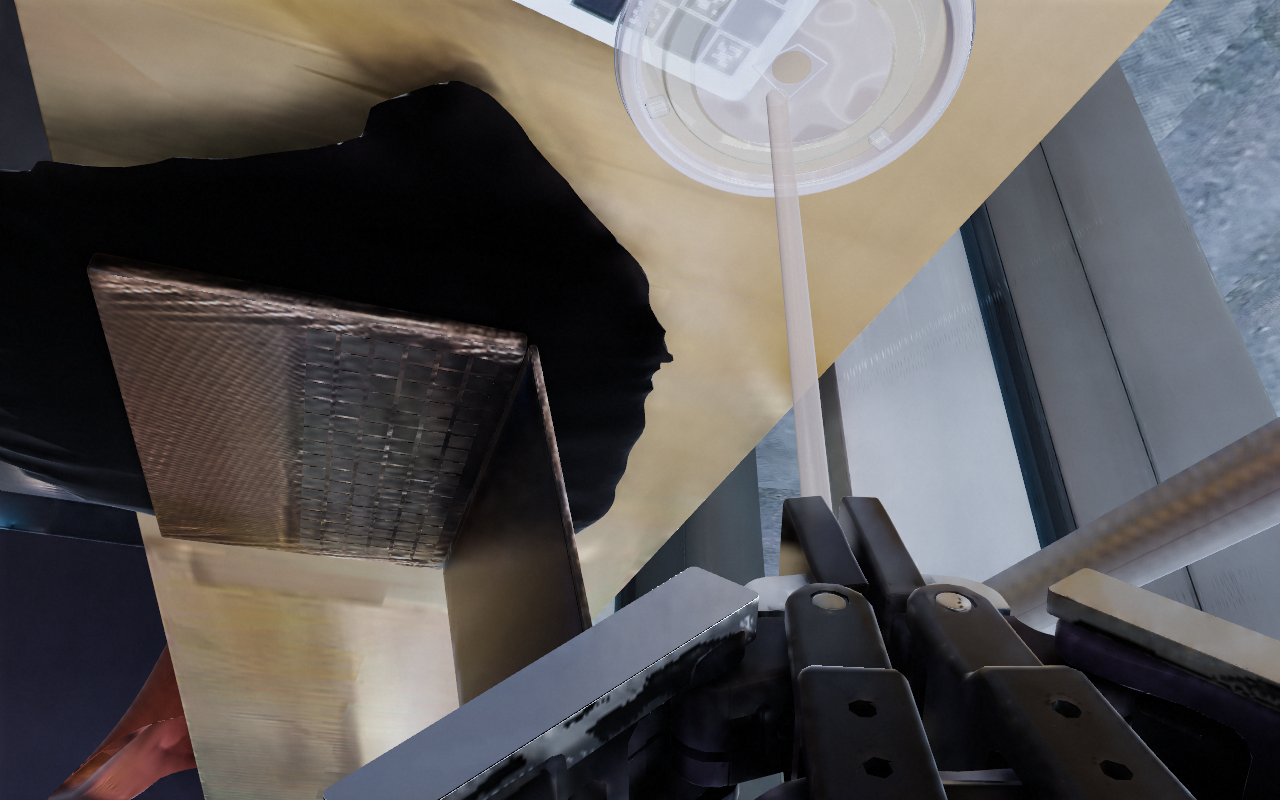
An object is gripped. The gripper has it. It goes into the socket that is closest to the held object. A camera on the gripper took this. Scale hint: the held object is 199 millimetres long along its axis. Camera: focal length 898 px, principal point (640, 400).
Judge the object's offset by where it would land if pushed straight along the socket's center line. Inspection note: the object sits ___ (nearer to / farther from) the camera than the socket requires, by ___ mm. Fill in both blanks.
Nearer to, 4.4 mm

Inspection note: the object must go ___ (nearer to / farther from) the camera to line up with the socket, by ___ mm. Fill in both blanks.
Farther from, 4.4 mm

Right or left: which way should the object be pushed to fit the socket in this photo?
It should be pushed to the right.
